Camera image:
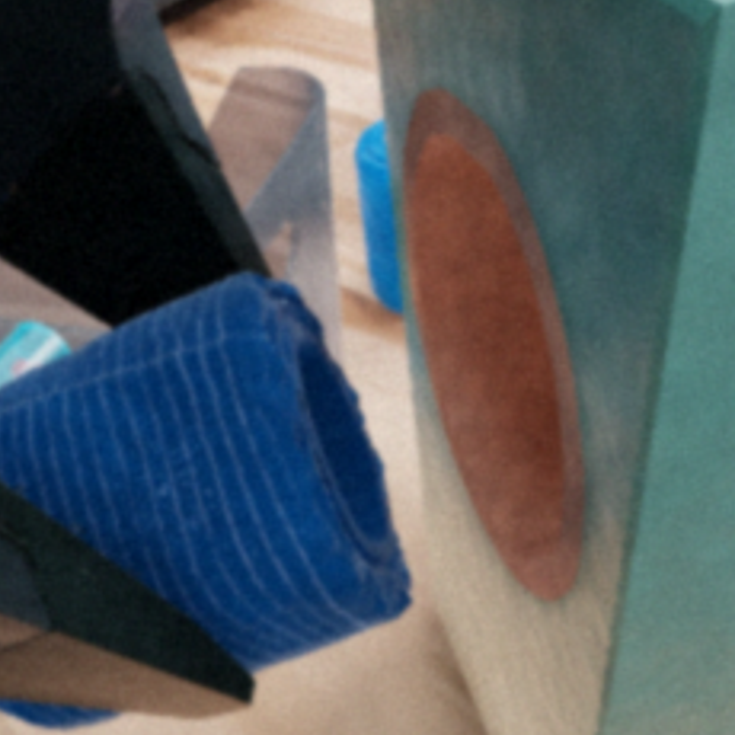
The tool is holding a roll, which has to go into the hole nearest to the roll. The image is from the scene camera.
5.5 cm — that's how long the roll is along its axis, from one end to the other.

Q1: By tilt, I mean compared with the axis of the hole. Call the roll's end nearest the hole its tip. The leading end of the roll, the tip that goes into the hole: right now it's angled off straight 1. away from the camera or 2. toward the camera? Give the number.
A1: 2
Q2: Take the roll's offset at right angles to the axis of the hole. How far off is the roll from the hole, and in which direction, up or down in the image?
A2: 5.1 mm down
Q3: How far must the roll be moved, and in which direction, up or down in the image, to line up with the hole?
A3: 5.1 mm up
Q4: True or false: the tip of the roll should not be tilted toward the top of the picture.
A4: True
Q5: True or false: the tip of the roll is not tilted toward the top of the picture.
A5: False
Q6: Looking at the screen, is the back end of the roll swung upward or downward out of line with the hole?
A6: downward
